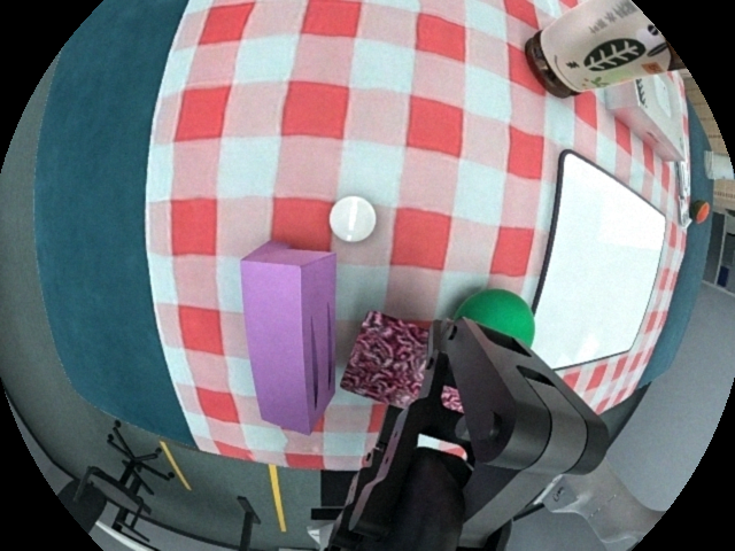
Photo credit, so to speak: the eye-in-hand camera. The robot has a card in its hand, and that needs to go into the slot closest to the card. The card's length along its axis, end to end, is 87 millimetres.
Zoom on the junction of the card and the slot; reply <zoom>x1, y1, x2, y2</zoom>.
<zoom>290, 220, 490, 420</zoom>
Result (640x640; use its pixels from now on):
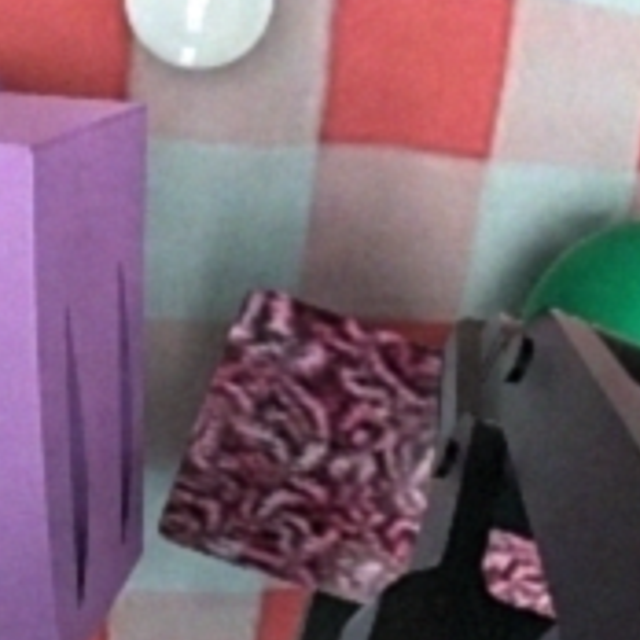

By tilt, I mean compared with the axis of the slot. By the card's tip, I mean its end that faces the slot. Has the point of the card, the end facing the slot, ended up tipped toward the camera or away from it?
Toward the camera

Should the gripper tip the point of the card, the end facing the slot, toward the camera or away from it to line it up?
Away from it

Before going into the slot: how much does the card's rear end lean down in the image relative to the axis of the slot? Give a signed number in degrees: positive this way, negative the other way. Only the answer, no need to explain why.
10.7

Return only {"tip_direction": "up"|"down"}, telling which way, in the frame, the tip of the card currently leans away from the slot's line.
{"tip_direction": "up"}
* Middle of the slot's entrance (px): [126, 406]
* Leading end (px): [198, 417]
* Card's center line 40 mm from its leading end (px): [410, 489]
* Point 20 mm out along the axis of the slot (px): [235, 425]
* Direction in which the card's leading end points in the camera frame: [-0.94, -0.35, 0.04]
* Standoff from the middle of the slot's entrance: 13.4 mm
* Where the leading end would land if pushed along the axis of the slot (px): [127, 404]
